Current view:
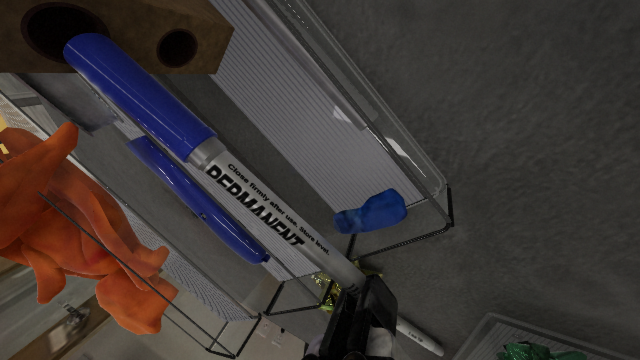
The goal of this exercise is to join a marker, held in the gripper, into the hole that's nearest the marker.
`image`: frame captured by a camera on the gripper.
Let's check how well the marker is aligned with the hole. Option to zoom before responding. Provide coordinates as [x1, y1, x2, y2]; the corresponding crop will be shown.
[0, 0, 290, 290]
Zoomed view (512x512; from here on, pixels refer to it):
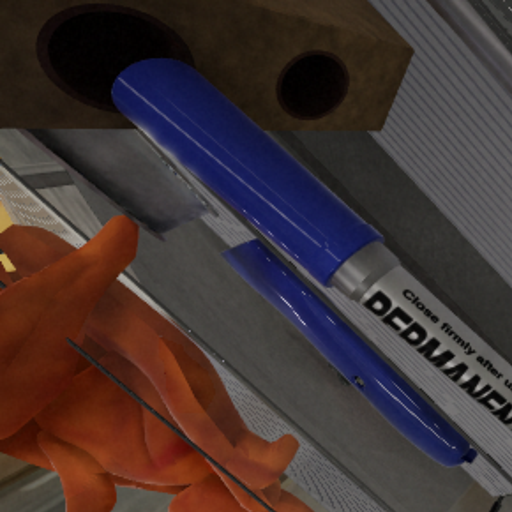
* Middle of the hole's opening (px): (126, 64)
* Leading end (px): (159, 90)
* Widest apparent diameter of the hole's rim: 143 px
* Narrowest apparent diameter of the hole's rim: 93 px
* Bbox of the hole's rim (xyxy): [48, 11, 188, 108]
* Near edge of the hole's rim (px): (74, 16)
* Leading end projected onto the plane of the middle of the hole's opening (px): (139, 72)
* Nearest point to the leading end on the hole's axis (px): (147, 83)

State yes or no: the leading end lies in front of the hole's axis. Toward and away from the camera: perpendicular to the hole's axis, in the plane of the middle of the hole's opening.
No

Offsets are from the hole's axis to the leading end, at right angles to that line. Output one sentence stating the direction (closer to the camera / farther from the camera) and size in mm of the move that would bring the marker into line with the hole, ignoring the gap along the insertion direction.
Move it 2.1 mm closer to the camera.

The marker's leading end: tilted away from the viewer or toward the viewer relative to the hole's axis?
Toward

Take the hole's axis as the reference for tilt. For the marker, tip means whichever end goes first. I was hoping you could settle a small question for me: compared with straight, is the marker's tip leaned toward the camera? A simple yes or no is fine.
Yes
